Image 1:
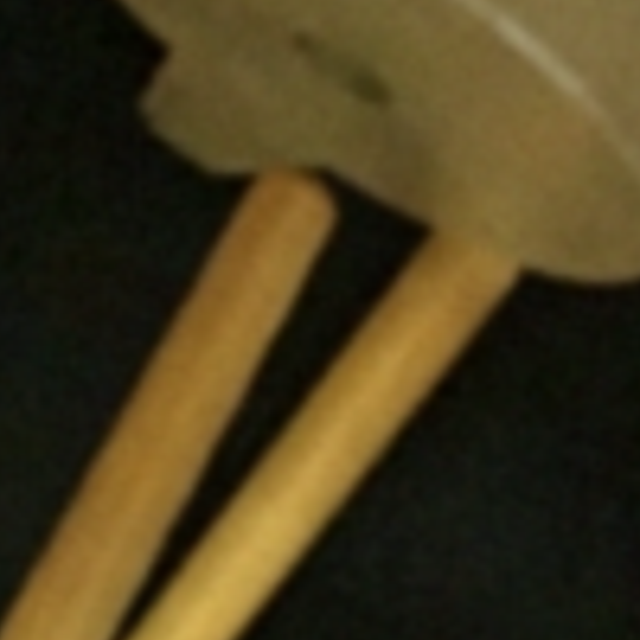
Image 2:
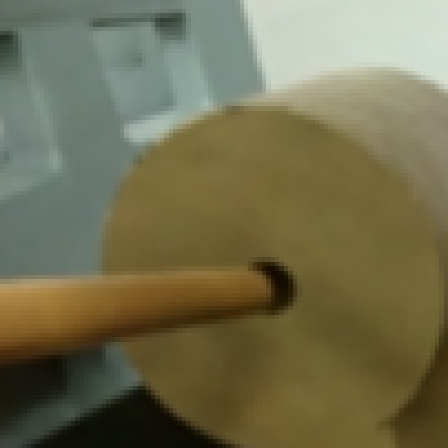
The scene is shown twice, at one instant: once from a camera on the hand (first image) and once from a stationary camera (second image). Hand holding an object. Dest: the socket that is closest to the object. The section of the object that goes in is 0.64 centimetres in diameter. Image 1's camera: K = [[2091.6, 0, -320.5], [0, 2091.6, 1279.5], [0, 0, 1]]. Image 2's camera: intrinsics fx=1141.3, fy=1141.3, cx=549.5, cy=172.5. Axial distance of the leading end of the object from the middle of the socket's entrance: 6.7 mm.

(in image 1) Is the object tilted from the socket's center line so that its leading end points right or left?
left
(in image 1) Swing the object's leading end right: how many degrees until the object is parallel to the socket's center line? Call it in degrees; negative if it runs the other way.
4
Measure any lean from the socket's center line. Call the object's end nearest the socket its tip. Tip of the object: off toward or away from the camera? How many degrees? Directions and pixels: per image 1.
Away, 14°
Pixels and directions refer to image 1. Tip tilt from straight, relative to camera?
14° away from the camera.
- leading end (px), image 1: x=301, y=187
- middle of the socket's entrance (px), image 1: x=343, y=69
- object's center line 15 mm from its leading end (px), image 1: x=181, y=406
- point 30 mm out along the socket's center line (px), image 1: x=59, y=509
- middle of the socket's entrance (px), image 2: x=268, y=287
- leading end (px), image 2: x=253, y=291
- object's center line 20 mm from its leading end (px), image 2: x=161, y=303
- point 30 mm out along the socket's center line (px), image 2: x=148, y=377
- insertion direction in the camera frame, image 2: [0.16, -0.20, 0.97]
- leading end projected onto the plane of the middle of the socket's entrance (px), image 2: x=275, y=275
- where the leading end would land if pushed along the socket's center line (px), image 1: x=369, y=82
